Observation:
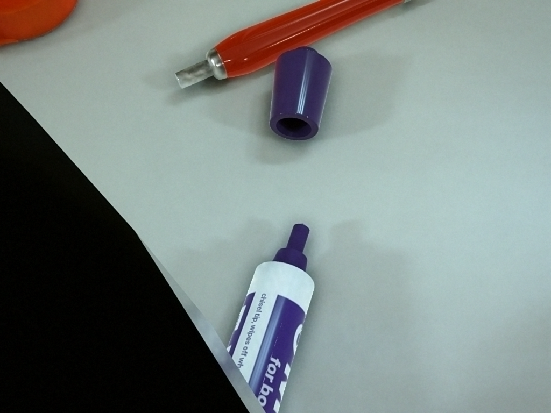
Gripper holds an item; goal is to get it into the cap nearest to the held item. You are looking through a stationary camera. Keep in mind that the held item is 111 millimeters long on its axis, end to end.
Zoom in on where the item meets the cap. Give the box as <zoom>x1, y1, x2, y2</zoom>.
<zoom>150, 100, 420, 370</zoom>
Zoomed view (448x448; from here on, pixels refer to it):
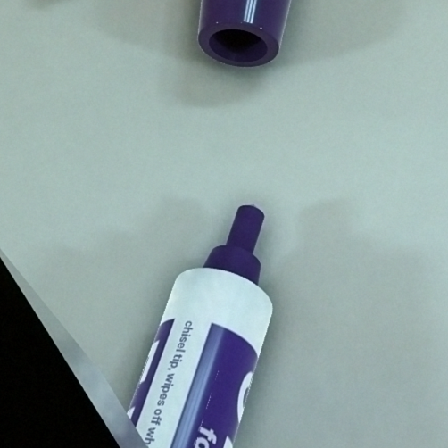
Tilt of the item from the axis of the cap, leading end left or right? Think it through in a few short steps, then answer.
Leading end at (253, 204)
30 mm back along its center line: (205, 352)
If it were straight, that would be at (229, 368)
The difference has a component of 26.5 px left
At about 6.13 px/mm, that's 26.5 / 6.13 = 4.3 mm
Its back end leans asin(4.3 / 30) = 8° that way, so its leading end points right
=> Right
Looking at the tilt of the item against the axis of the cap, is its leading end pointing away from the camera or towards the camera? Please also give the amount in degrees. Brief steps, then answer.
If it were straight, the item would be seen about 66° from end-on
It's seen about 57° from end-on
Its back end leans 66 - 57 = 9° towards the camera, so its leading end points away from the camera
=> Away, 9 degrees
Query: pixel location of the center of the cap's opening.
(238, 46)
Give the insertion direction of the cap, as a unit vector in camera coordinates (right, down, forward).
[0.15, -0.89, 0.42]
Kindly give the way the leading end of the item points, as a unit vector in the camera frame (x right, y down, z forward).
[0.29, -0.78, 0.56]
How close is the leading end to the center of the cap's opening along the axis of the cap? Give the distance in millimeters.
31.4 mm
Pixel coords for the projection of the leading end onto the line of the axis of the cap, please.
(212, 195)
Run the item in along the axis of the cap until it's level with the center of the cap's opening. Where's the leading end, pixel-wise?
(276, 54)
